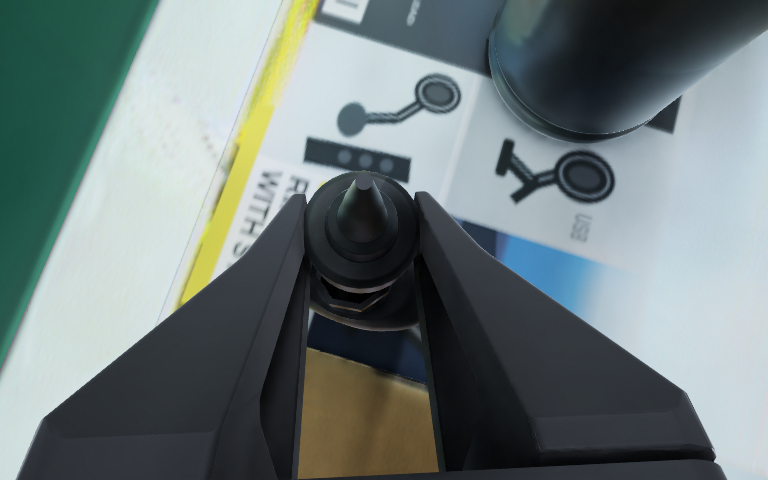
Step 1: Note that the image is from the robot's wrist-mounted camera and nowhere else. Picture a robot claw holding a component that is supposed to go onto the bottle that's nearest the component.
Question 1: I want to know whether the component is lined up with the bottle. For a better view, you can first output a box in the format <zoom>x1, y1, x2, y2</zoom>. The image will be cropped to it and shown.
<zoom>260, 120, 470, 330</zoom>
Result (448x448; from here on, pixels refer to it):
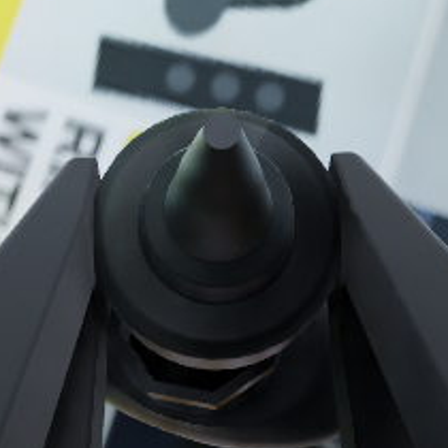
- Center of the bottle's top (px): (197, 314)
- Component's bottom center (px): (216, 255)
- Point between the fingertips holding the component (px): (215, 198)
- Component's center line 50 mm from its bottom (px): (221, 139)
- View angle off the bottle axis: 7°
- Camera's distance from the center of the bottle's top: 13.0 cm
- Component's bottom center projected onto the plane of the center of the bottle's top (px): (216, 258)

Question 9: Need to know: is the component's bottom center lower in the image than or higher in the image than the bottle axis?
Higher

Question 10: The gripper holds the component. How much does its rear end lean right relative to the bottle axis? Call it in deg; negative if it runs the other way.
1
